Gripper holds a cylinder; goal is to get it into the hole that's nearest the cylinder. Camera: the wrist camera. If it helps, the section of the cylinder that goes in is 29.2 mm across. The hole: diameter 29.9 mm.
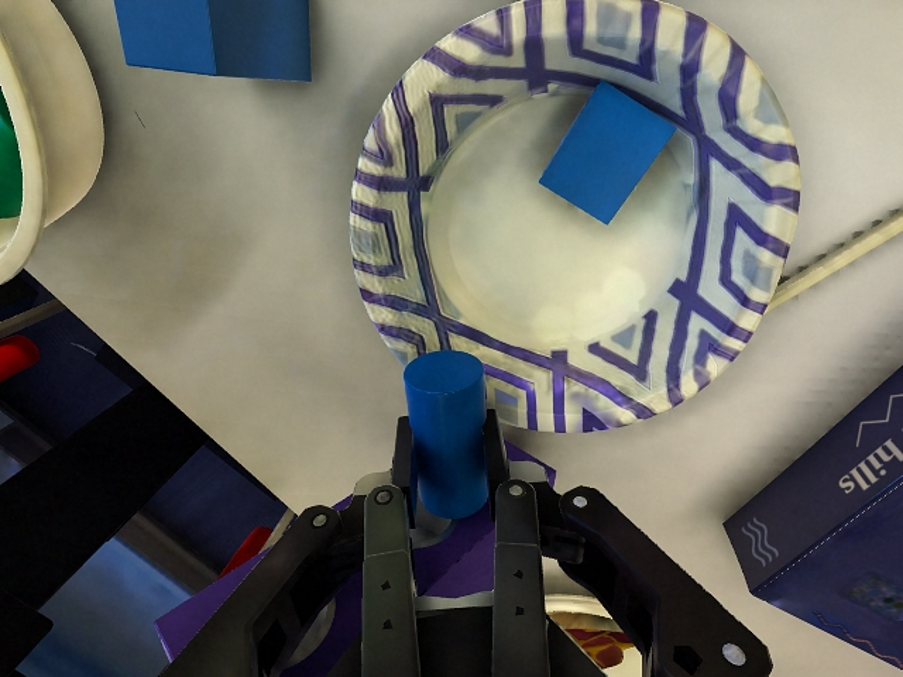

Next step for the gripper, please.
Swing the cylinder's rear end 7 degrees right, pivoting on its leading end. Move the cylinder 15.4 mm left and 8.4 mm toward the camera. Then guide it straight in.

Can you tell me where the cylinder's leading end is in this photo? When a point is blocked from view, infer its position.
(454, 491)

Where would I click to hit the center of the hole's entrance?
(415, 510)

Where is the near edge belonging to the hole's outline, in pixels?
(413, 542)

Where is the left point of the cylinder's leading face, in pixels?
(419, 493)

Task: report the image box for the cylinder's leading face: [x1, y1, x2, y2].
[419, 467, 489, 519]

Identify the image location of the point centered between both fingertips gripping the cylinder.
(449, 432)

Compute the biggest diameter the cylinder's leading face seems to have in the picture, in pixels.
69 px

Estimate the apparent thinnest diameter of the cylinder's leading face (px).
52 px

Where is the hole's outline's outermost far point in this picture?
(418, 483)

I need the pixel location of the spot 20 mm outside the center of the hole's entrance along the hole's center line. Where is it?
(416, 473)

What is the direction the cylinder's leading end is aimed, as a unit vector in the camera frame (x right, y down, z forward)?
[0.07, 0.88, 0.47]

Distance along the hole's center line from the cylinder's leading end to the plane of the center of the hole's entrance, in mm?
2.5 mm

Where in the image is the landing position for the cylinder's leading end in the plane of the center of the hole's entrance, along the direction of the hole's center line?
(453, 496)

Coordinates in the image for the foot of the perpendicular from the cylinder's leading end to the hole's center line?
(415, 506)

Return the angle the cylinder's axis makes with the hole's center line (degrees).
7 degrees
